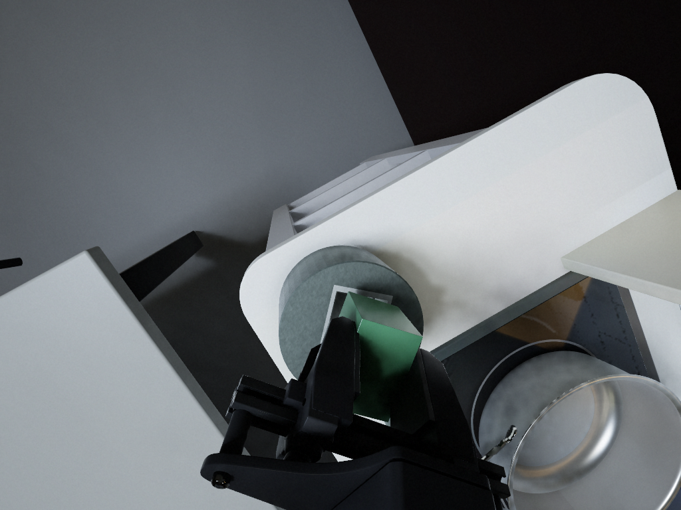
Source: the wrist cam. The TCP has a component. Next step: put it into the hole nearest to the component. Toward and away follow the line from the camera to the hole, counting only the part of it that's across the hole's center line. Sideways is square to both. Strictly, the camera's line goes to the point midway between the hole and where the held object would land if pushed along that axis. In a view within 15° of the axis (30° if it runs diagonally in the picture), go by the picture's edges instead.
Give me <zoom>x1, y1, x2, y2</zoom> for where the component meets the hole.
<zoom>270, 240, 430, 400</zoom>
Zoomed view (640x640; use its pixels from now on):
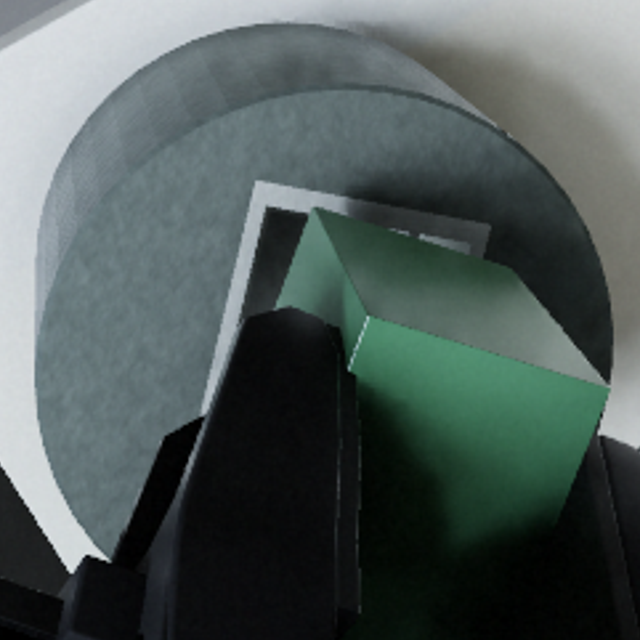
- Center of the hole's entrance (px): (333, 372)
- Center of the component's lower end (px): (357, 382)
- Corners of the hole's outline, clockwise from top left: (266, 205), (471, 243), (396, 530), (195, 500)
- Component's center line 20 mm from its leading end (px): (389, 455)
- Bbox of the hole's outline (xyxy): [195, 205, 471, 530]
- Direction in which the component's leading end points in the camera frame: [-0.12, -0.20, 0.97]
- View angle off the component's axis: 25°
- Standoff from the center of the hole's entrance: 10.2 mm
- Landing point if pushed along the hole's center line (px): (341, 350)
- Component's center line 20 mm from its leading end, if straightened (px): (394, 454)
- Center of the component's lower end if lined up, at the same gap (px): (348, 405)
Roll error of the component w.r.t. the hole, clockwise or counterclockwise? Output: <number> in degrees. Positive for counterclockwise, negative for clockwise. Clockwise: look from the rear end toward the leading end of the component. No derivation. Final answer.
-6
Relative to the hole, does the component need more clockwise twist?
No.
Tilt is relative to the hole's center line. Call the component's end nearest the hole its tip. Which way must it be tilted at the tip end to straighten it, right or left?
left
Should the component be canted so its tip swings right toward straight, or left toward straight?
Left
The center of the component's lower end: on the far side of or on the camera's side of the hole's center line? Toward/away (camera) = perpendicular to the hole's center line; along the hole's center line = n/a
Camera's side
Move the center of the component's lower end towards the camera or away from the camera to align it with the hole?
Away
